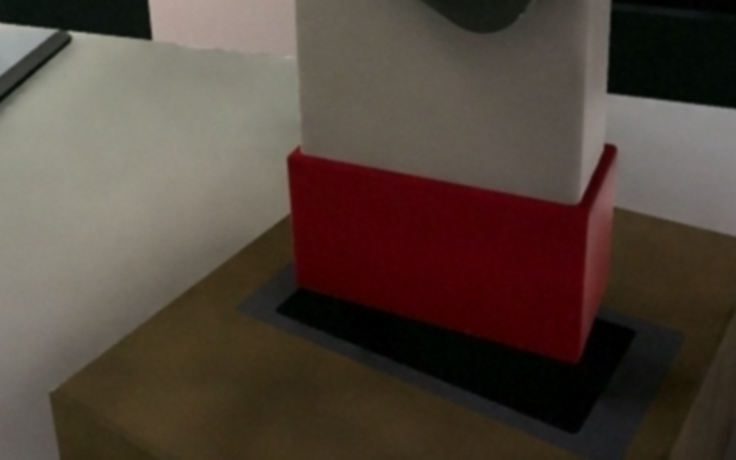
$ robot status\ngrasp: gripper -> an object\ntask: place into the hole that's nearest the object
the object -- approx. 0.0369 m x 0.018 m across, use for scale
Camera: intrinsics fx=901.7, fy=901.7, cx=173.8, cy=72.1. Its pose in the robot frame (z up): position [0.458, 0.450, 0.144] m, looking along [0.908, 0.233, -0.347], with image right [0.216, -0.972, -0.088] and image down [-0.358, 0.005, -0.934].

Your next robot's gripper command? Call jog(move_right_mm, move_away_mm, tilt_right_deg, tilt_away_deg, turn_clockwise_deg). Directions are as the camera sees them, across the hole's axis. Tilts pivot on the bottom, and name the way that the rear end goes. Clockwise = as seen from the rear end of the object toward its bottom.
jog(0.1, -0.2, 1, 2, 7)

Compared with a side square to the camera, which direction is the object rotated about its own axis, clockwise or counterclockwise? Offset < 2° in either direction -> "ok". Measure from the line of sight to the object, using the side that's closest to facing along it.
Clockwise

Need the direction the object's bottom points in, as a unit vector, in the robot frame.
[0.03, -0.02, -1.00]

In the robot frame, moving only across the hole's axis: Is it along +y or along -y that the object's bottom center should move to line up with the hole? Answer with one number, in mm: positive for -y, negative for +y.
0

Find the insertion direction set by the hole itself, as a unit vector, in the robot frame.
[0.00, 0.00, -1.00]

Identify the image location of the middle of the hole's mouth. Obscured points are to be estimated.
(447, 320)

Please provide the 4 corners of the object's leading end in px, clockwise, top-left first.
(347, 223), (608, 283), (578, 367), (294, 287)

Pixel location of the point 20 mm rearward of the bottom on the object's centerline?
(446, 154)

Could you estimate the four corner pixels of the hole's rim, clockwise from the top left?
(272, 311), (356, 239), (638, 330), (576, 436)

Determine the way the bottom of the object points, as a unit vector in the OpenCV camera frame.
[0.11, 0.92, 0.37]

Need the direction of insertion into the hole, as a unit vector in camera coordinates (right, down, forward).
[0.09, 0.93, 0.35]

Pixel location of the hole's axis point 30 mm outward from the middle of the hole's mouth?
(451, 120)

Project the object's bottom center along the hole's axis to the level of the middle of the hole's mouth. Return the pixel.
(446, 319)
